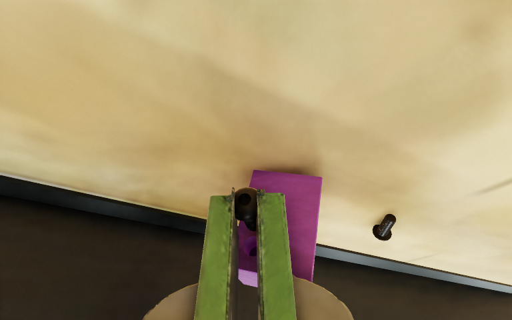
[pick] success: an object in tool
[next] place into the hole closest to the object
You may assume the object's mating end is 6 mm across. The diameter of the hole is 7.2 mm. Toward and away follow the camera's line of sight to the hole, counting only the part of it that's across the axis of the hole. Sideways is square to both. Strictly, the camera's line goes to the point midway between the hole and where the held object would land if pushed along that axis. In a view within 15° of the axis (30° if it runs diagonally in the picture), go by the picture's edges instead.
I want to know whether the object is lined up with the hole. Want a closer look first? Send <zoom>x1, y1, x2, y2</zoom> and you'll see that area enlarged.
<zoom>210, 170, 310, 270</zoom>
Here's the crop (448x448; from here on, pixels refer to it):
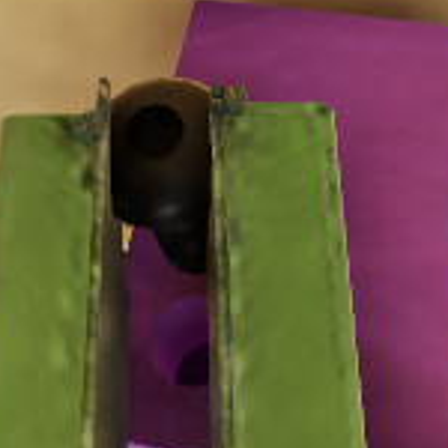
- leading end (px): (200, 242)
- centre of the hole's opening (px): (192, 340)
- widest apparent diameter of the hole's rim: 93 px
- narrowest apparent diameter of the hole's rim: 86 px
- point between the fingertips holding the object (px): (163, 199)
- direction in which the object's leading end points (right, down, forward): [0.15, 0.56, 0.81]
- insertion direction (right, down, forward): [0.15, 0.58, 0.80]
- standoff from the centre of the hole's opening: 6 mm
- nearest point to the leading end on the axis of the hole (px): (179, 315)
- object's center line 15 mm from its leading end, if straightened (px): (165, 157)
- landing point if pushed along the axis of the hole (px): (211, 269)
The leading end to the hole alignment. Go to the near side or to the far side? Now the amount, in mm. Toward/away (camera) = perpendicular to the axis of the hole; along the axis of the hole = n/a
near side, 5 mm
